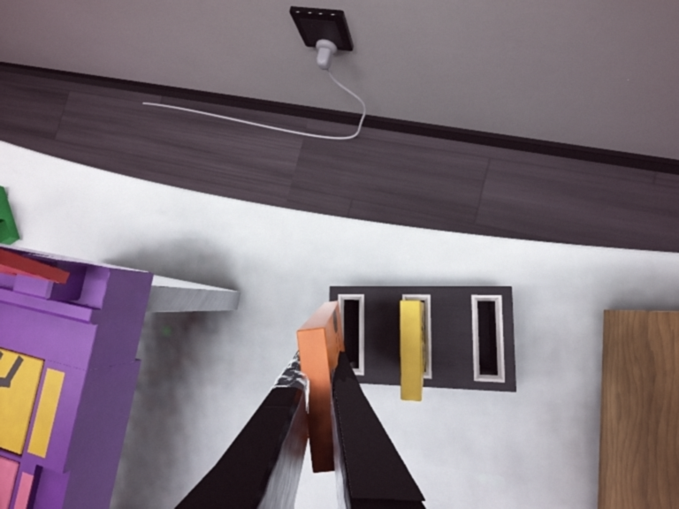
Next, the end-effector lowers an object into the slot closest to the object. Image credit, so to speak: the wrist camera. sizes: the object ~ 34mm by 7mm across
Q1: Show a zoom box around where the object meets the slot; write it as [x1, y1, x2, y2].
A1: [180, 220, 430, 470]
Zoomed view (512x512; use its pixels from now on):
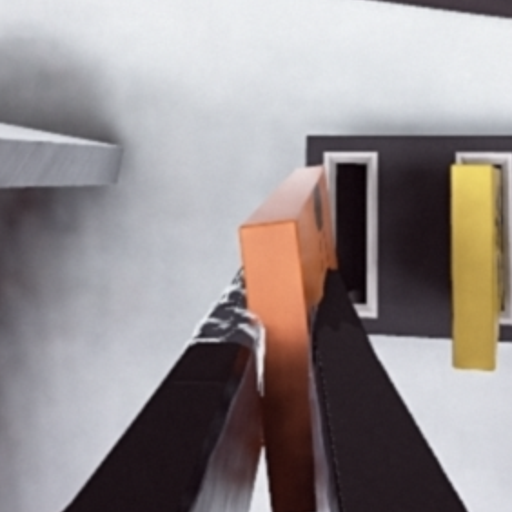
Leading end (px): (318, 240)
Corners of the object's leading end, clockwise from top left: (294, 168), (325, 165), (343, 313), (312, 317)
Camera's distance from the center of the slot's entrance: 21.3 cm
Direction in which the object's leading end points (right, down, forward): [0.03, 0.05, 1.00]
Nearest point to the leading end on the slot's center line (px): (330, 240)
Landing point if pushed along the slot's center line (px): (339, 233)
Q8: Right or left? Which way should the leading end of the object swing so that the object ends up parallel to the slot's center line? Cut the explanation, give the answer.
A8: Right
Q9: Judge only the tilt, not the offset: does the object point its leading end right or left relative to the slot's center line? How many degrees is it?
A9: 10.8 deg left
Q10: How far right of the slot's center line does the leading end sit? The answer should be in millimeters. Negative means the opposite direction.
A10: -2.7
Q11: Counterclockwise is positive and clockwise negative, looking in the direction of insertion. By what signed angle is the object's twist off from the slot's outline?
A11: +7.3°
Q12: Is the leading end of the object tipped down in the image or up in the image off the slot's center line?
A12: Up
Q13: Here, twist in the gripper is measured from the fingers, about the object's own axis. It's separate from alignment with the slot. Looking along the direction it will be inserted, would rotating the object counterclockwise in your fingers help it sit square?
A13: No
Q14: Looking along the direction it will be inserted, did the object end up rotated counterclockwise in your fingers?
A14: Yes
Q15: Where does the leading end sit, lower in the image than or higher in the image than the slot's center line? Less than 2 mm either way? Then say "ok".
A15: ok
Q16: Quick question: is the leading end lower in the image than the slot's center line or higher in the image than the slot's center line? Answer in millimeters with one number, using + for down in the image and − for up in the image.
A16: 0.2
